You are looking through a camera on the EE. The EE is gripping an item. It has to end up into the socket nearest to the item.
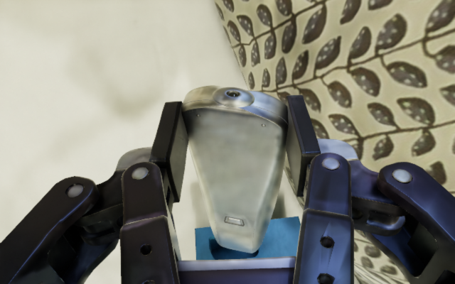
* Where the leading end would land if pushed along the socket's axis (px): [238, 246]
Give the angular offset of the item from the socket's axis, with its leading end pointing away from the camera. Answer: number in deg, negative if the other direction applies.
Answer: 6
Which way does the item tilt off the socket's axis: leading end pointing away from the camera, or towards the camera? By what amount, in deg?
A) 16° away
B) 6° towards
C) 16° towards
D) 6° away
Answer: D
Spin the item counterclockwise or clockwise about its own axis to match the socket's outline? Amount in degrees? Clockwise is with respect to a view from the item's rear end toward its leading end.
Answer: 20° counterclockwise
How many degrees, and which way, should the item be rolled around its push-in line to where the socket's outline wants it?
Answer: 20° counterclockwise.
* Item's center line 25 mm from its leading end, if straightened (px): [238, 230]
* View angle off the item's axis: 19°
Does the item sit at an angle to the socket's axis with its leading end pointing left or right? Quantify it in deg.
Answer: 0°
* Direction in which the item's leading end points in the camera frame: [0.04, 0.59, 0.81]
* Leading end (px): [238, 244]
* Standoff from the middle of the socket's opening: 3.0 mm
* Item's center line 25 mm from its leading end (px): [238, 233]
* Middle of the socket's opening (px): [234, 245]
